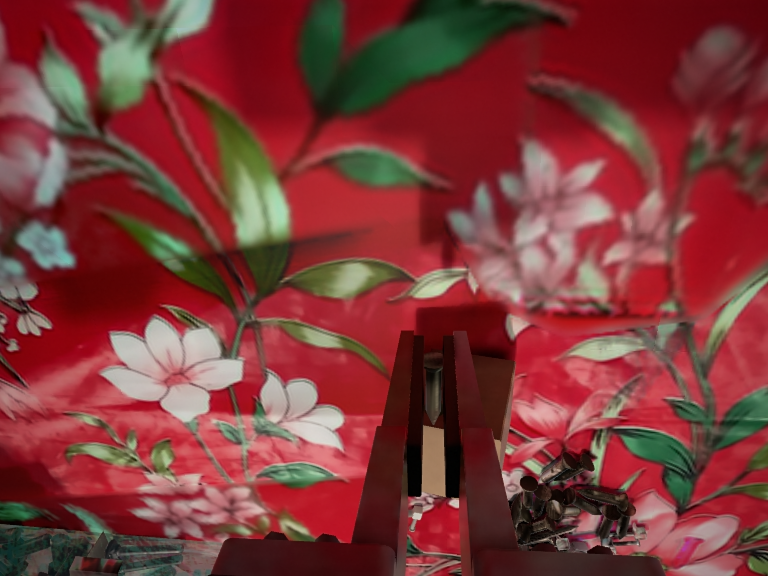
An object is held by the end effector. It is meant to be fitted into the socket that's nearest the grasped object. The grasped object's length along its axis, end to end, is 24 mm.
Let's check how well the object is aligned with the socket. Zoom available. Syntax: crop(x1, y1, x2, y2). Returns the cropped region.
crop(310, 300, 530, 520)
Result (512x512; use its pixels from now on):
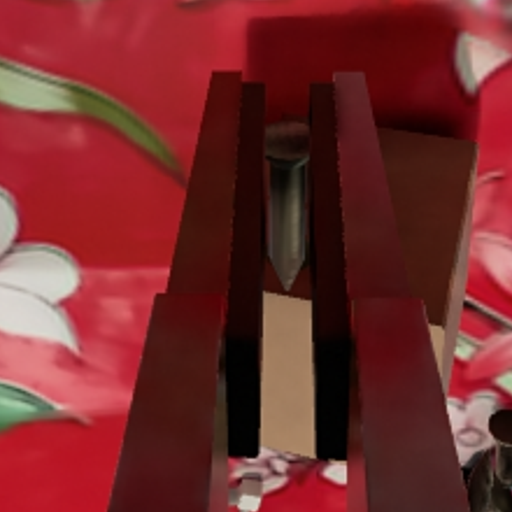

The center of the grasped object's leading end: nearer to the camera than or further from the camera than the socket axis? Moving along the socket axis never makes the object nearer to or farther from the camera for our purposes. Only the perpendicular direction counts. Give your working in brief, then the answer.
Leading end at (287, 289), socket at (290, 252)
Gap along the axis ≈ 8.0 mm
Pushed straight in, it lands at (287, 333)
Its miss has a component of 80.2 px nearer to the camera
Scale that way ≈ 5.06 px/mm
Offset = 80.2 / 5.06 = 15.8 mm
=> nearer
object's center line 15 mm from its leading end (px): (287, 199)
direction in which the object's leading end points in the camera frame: [0.04, 0.88, 0.47]
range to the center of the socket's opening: 18.6 cm
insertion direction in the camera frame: [0.05, 0.87, 0.49]
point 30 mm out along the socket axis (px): (289, 83)
